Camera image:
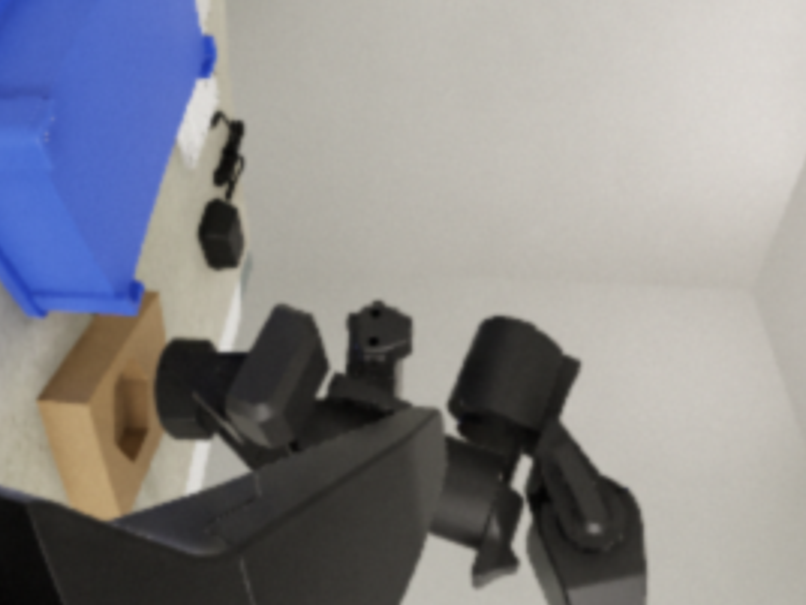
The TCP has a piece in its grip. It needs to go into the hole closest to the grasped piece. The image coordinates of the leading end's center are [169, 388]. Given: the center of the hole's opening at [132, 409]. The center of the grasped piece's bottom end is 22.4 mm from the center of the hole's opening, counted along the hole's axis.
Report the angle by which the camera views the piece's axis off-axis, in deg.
69 deg
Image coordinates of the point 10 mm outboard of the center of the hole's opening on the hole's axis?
[146, 410]
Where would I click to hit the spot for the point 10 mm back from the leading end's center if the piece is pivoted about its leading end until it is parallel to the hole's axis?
[183, 389]
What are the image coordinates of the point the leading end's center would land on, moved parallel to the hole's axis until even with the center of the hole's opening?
[136, 386]
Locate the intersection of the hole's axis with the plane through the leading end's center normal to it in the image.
[164, 412]
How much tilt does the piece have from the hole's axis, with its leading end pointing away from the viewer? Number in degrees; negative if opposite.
1
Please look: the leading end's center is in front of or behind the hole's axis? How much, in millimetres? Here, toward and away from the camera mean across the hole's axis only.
Hard to tell from this view: probably between 6 mm in front and 15 mm behind. I'd look again from closer, or from another side.
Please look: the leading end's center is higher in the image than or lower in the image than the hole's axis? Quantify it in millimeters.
higher, 14 mm
